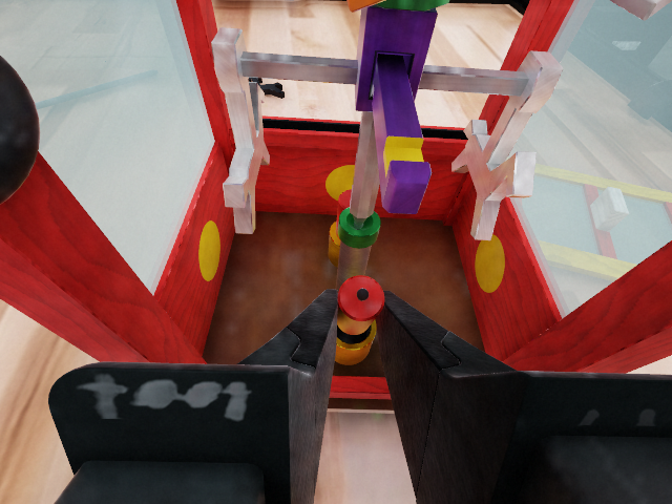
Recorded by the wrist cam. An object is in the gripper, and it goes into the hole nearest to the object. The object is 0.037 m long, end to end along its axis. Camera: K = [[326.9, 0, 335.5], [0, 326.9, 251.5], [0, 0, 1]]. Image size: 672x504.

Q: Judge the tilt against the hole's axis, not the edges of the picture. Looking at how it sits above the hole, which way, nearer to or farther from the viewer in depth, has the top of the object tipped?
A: Toward the viewer
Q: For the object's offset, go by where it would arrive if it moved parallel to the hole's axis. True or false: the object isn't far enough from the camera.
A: False
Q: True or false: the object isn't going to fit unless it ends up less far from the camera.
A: True
